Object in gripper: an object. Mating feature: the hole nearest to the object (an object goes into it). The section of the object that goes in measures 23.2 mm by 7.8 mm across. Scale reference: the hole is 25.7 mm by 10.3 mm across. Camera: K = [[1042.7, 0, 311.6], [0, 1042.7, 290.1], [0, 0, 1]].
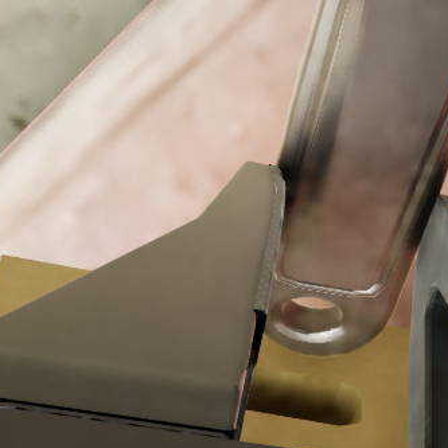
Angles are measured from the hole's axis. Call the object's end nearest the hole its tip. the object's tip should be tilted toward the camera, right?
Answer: yes
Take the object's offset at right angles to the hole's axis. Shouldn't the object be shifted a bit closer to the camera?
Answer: Yes
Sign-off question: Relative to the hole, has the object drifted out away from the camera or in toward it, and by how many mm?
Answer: Out away from the camera, 2 mm
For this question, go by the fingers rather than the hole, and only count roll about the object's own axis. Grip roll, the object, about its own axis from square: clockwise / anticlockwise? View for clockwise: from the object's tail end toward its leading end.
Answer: Clockwise
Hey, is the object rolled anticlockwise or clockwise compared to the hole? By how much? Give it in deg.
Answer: 1° clockwise
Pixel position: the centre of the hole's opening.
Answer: (291, 394)
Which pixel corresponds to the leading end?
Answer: (306, 344)
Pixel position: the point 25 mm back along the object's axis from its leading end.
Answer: (334, 254)
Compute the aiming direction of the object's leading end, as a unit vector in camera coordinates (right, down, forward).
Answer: [-0.18, 0.59, 0.79]
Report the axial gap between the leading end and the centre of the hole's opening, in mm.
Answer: 11
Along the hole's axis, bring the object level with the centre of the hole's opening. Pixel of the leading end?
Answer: (294, 385)
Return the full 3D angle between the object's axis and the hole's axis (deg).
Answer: 9
